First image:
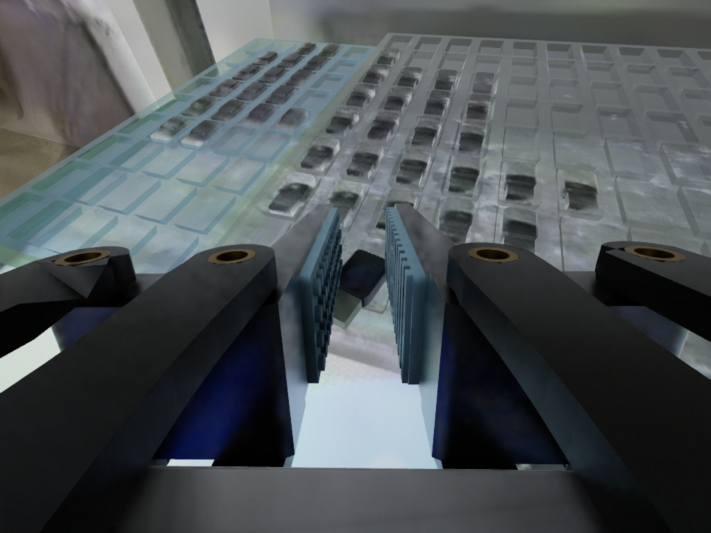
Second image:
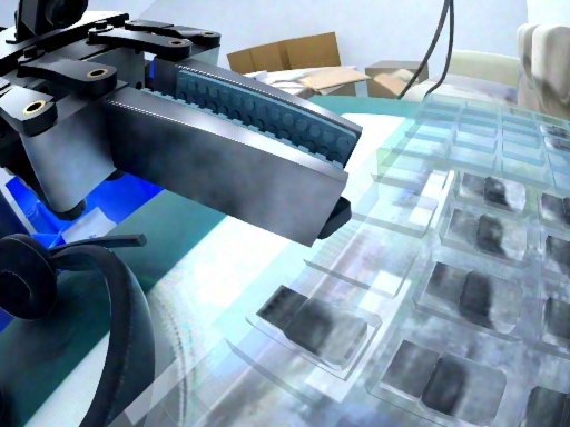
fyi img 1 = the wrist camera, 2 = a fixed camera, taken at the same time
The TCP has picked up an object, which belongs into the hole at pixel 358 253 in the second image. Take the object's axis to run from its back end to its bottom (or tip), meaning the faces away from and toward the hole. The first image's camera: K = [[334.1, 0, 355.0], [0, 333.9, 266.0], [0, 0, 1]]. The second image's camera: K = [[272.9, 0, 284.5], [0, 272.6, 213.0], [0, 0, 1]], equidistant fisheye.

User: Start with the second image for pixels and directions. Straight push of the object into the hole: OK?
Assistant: Not yet. Turn the object 14° anticlockwise, as seen from its back end. Move the object 14.5 mm to the right and 12.3 mm toward the viewer. Then guide it straight in.

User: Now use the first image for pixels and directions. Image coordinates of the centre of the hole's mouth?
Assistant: (372, 271)

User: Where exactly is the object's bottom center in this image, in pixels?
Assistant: (353, 293)

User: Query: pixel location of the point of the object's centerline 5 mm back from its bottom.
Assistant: (353, 284)

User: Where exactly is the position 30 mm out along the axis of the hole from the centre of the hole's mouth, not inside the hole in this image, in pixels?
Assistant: (372, 214)

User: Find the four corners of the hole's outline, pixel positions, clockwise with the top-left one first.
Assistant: (362, 237), (406, 246), (385, 312), (335, 299)

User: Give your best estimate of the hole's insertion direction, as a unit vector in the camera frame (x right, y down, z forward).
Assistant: [0.05, 0.64, 0.77]

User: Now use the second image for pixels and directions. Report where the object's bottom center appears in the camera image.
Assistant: (307, 212)

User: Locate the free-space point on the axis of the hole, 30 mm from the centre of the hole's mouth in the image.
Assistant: (352, 170)

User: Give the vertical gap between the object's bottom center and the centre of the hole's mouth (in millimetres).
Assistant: 9.9

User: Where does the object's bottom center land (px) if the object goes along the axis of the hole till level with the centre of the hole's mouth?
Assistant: (312, 234)

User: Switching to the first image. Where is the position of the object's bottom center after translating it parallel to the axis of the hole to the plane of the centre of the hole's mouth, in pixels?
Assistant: (355, 308)
